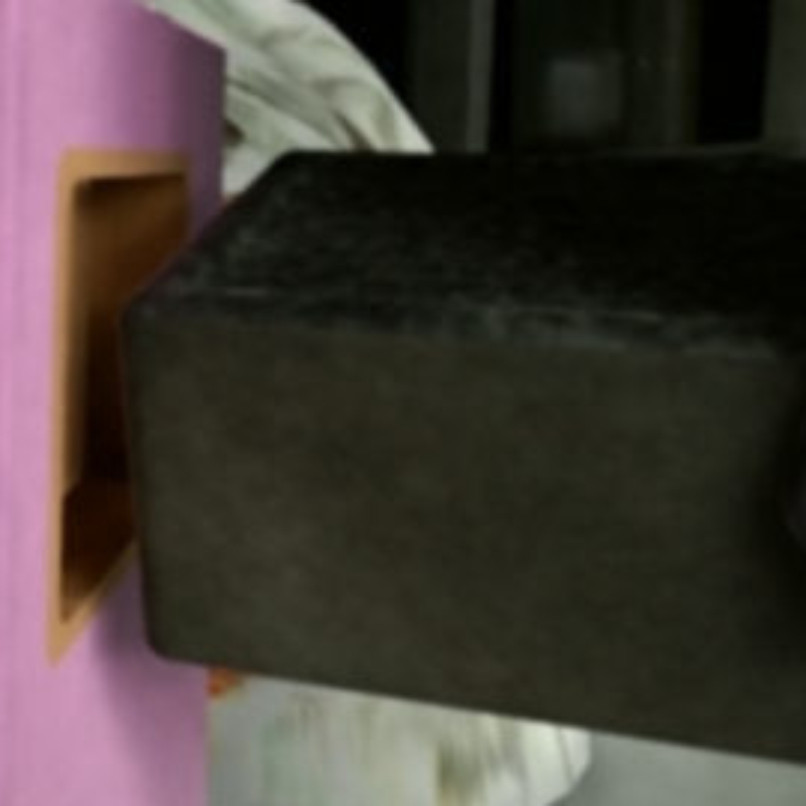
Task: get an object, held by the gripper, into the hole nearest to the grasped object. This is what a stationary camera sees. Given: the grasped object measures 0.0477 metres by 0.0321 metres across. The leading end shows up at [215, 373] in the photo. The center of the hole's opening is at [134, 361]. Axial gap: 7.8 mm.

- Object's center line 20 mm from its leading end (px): [432, 391]
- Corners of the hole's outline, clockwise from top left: [68, 178], [187, 172], [178, 483], [58, 634]
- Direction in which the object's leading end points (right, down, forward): [-0.93, -0.04, 0.37]
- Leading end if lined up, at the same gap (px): [216, 366]
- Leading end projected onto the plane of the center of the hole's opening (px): [134, 368]
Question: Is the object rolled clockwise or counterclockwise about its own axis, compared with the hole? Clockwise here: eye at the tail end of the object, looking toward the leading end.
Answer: Counterclockwise
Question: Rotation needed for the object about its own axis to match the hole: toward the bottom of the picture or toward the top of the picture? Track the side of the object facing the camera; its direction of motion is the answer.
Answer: Up
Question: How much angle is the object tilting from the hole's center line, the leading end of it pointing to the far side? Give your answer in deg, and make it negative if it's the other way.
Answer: 9.2
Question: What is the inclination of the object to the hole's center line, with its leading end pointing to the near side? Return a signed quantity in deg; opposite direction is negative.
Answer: -9.2
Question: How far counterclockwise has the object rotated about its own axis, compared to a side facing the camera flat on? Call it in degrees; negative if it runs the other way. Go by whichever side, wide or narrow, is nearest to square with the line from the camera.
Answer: 24.6
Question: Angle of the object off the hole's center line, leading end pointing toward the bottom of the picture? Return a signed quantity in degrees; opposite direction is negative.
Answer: -1.2
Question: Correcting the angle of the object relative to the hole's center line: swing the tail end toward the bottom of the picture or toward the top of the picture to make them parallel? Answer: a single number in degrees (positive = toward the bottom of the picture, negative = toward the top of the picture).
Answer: -1.2
